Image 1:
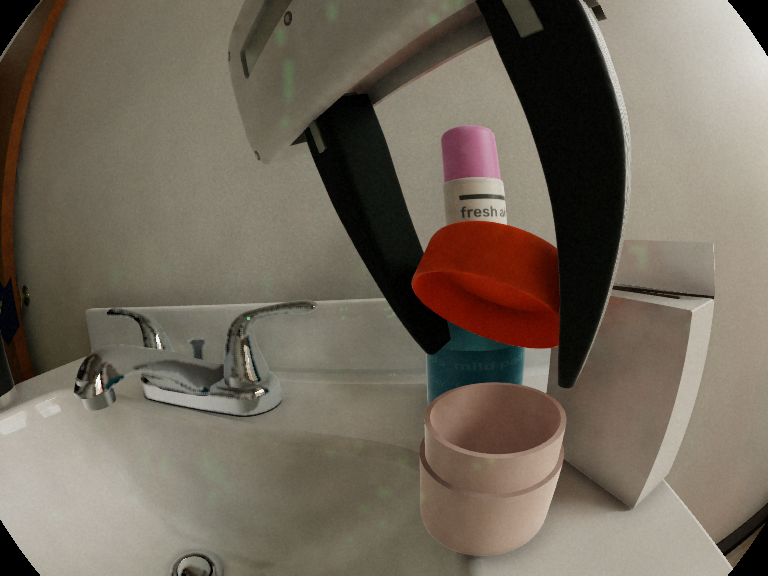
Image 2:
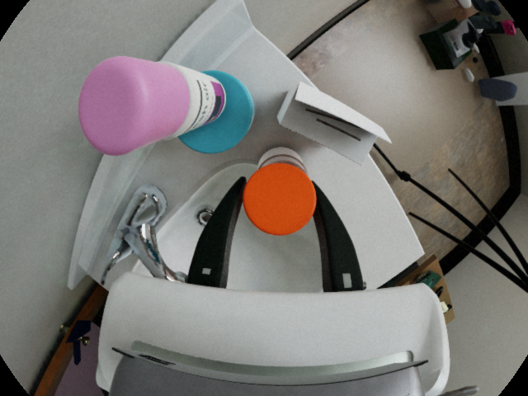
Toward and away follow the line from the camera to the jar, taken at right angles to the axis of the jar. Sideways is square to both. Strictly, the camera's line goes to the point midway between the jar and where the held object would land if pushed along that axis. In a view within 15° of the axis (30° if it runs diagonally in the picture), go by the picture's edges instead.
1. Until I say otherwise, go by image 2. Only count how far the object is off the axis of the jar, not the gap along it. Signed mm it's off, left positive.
4.7 mm
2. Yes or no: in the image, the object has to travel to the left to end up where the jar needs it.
No
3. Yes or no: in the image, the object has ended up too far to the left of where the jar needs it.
Yes
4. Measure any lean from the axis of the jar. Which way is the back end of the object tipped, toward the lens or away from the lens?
Toward the lens
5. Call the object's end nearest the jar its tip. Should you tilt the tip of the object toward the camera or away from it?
toward
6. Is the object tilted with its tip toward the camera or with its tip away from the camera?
It's tilted 38.0° with its tip away from the camera.
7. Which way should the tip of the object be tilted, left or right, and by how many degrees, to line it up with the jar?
Right, 3.6 degrees
